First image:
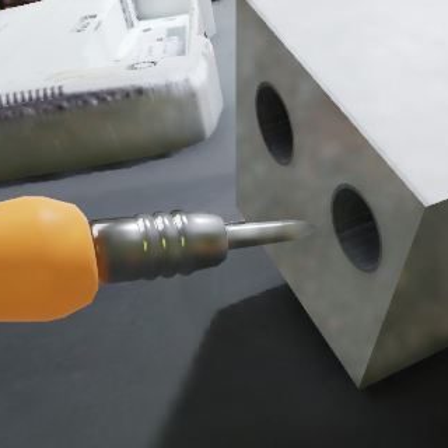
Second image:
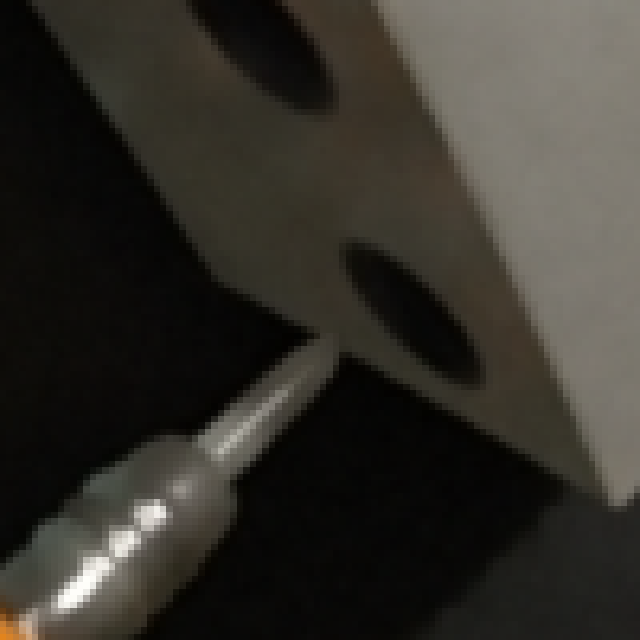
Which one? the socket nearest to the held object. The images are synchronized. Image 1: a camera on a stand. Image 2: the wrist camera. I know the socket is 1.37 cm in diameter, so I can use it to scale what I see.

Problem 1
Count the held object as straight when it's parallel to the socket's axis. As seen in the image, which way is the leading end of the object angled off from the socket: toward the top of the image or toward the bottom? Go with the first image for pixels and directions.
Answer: bottom

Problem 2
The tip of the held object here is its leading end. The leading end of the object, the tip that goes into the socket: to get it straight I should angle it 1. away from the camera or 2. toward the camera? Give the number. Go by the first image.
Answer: 2

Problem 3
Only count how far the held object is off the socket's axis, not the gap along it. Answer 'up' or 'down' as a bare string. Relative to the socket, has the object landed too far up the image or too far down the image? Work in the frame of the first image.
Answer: up

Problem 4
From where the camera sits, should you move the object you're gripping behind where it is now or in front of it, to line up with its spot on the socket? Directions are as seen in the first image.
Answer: In front
